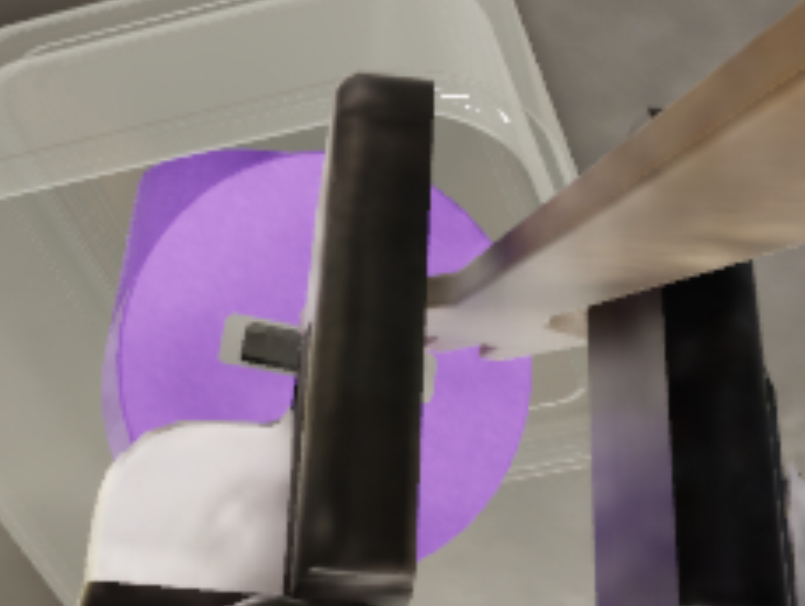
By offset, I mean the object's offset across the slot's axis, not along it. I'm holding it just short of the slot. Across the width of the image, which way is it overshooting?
To the left.
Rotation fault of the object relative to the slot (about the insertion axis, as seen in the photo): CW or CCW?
CCW
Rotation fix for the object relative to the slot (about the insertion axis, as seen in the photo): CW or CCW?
CW
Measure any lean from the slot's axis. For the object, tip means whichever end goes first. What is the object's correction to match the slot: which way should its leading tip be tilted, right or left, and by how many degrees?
Left, 5 degrees
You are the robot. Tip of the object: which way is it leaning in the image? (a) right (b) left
a
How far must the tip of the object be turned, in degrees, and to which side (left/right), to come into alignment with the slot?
5 degrees, left
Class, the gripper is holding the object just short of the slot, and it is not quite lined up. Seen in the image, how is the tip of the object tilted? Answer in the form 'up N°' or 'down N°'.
up 4°
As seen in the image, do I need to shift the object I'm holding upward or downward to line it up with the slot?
upward
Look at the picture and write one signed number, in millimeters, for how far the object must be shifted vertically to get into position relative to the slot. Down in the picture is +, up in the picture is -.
-6.5 mm
